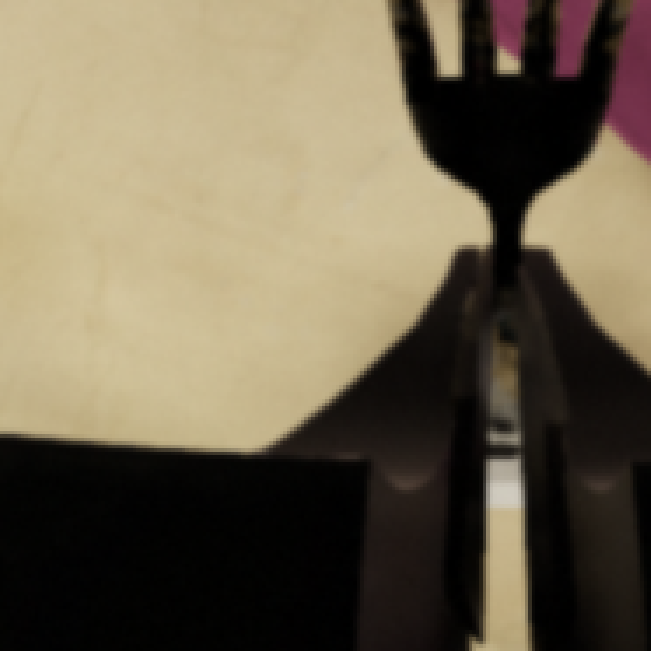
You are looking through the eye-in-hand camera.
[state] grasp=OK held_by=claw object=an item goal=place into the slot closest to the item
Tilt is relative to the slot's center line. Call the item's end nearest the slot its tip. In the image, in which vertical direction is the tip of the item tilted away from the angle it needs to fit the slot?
Up

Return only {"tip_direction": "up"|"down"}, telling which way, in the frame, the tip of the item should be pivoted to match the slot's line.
{"tip_direction": "down"}

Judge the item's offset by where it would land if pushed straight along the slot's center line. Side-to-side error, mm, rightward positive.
1.7 mm

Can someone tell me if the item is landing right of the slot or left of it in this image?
It's landing right of it.

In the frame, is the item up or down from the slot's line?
It's up from the line in the frame.
